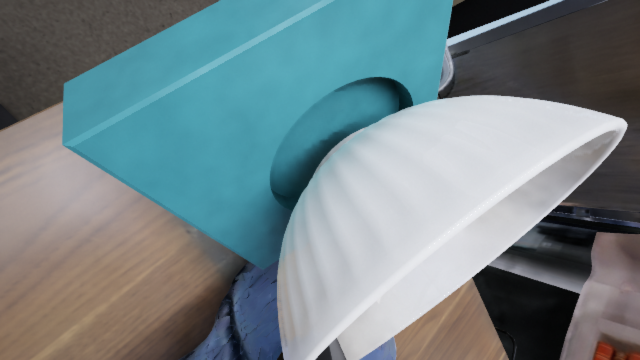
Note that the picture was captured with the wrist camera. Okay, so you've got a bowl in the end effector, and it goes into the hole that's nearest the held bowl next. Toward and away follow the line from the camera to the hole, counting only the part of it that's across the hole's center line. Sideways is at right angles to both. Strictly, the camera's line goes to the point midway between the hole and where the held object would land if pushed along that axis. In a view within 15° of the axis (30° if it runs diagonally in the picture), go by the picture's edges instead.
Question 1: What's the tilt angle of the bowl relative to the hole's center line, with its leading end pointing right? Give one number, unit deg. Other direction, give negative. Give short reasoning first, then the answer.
Leading end at x=356, y=171
50 mm back along its center line: x=425, y=247
If it were straight, that would be at x=424, y=248
The difference has a component of 2.4 px right
At about 2.41 px/mm, that's 2.4 / 2.41 = 1.0 mm
Its back end leans asin(1.0 / 50) = 1° that way, so its leading end points left
=> -1
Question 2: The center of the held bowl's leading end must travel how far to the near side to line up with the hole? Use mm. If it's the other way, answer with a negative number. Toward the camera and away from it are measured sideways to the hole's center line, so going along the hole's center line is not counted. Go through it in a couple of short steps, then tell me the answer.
Leading end at x=356, y=171, hole at x=347, y=155
Gap along the axis ≈ 2.0 mm
Pushed straight in, it lands at x=354, y=168
Its miss has a component of 14.6 px to the far side
Scale that way ≈ 1.06 px/mm
Offset = 14.6 / 1.06 = 13.8 mm
=> 13.8
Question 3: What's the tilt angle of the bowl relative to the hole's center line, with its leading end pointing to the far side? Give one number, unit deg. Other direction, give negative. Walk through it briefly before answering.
Leading end at x=356, y=171
50 mm back along its center line: x=425, y=247
If it were straight, that would be at x=424, y=248
The difference has a component of 0.3 px to the near side
At about 0.48 px/mm, that's 0.3 / 0.48 = 0.6 mm
Its back end leans asin(0.6 / 50) = 1° that way, so its leading end points to the far side
=> 1
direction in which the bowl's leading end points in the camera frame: [-0.50, -0.66, 0.56]
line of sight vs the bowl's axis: 59°
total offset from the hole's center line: 13.8 mm
